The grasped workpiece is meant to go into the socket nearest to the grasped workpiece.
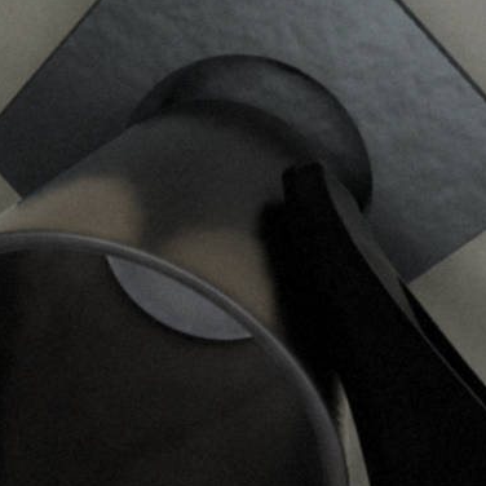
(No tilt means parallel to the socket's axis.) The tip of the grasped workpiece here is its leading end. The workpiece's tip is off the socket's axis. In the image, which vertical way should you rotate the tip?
Down
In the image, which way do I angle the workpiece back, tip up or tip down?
Tip down
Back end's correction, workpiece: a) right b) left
b
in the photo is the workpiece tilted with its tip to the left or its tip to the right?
left
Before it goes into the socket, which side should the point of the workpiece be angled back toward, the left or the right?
It should be angled back toward the right.
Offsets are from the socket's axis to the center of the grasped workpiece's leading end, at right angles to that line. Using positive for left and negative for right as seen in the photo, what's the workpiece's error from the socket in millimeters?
+5 mm
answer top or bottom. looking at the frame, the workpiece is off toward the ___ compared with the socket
bottom
